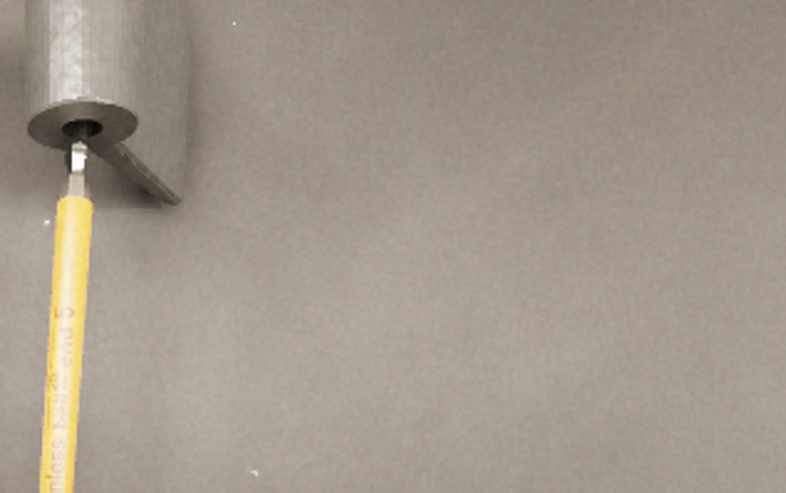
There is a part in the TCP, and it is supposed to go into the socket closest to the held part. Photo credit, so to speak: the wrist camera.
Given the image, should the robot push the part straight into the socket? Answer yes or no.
No. Swing the part's tail end 4° right and 8° away from the camera, pivoting on its leading end. Shift the part 1 mm right and 2 mm toward the camera. Then guide it straight in.
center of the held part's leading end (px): (78, 146)
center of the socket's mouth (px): (82, 128)
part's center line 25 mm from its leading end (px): (71, 266)
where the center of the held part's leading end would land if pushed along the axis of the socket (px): (78, 133)
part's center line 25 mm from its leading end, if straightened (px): (78, 270)
